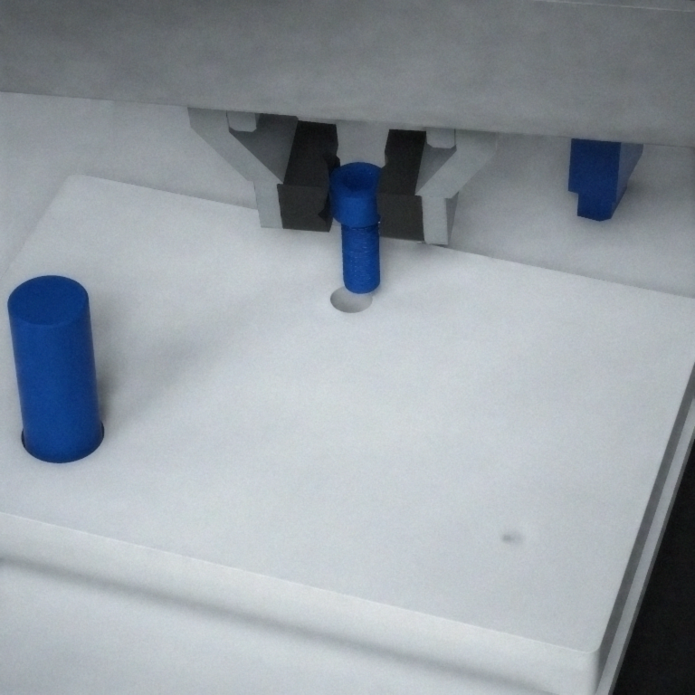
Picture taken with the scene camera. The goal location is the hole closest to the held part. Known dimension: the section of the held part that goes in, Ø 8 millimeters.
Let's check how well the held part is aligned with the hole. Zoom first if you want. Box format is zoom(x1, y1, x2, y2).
zoom(290, 180, 500, 390)
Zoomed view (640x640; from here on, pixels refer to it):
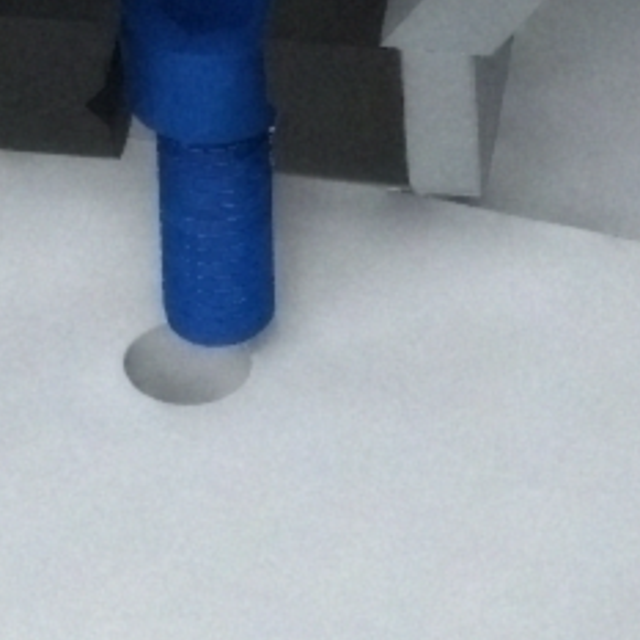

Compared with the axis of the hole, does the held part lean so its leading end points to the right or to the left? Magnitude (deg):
Right, 1.3°

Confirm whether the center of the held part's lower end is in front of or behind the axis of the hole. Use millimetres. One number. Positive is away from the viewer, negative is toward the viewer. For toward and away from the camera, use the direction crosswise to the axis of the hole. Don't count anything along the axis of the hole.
+2

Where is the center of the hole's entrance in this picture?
(187, 361)

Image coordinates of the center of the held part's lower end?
(219, 309)

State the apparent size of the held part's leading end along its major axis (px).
112 px

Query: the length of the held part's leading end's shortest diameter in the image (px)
74 px

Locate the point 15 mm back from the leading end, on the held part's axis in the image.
(213, 147)

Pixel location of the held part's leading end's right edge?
(275, 308)

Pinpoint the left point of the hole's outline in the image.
(124, 361)

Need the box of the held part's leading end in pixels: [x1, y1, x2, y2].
[163, 273, 275, 346]

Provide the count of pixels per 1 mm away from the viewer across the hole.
9.2

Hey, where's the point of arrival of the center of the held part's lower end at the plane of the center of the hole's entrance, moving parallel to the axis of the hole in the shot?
(219, 339)
